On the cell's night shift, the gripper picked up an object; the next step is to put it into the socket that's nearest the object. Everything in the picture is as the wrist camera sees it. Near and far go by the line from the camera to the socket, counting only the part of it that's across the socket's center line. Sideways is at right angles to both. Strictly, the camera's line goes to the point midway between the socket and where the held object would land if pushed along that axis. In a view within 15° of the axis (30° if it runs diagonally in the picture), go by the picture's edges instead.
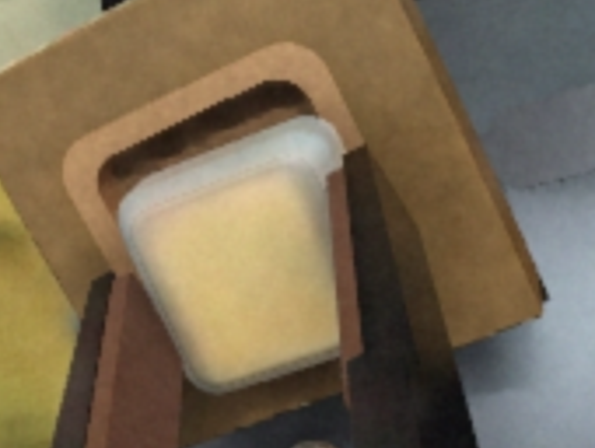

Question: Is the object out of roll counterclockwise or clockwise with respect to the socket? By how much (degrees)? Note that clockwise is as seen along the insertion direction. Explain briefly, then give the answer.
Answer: Across its leading end, its midline runs from (223, 144) to (308, 345)
Matched to the socket, that would run from (216, 147) to (315, 343)
So it's rolled about 4° clockwise
Answer: clockwise, 4°
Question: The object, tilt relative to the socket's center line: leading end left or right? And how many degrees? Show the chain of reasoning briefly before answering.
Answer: Leading end at (266, 247)
10 mm back along its center line: (255, 269)
If it were straight, that would be at (256, 273)
The difference has a component of 3.0 px left
At about 7.0 px/mm, that's 3.0 / 7.0 = 0.4 mm
Its rear end leans asin(0.4 / 10) = 2° that way, so its leading end points right
Answer: right, 2°
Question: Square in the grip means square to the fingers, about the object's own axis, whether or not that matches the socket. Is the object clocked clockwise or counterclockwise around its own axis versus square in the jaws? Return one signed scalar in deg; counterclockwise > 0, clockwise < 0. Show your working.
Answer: Across its leading end, its midline runs from (223, 144) to (308, 345)
Square in the fingers, that would run from (212, 149) to (319, 341)
So it's rolled about 6° clockwise
Answer: -6
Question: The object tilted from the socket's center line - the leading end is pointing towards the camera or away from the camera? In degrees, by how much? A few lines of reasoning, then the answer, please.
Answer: Leading end at (266, 247)
10 mm back along its center line: (255, 269)
If it were straight, that would be at (256, 273)
The difference has a component of 3.9 px towards the camera
At about 6.31 px/mm, that's 3.9 / 6.31 = 0.6 mm
Its rear end leans asin(0.6 / 10) = 3° that way, so its leading end points away from the camera
Answer: away, 3°
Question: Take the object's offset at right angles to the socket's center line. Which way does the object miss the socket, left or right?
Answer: right
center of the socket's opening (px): (241, 224)
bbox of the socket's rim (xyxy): [83, 67, 401, 363]
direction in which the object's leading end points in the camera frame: [0.16, -0.35, 0.92]
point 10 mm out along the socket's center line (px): (229, 248)
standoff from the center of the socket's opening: 5.4 mm
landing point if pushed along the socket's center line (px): (272, 234)
